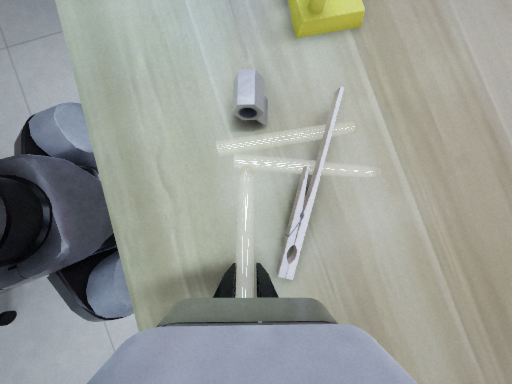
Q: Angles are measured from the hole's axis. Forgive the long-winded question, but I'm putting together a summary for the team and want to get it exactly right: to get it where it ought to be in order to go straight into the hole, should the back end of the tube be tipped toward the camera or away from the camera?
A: Away
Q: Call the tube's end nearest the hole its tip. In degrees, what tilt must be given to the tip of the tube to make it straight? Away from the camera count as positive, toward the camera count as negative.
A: -6°
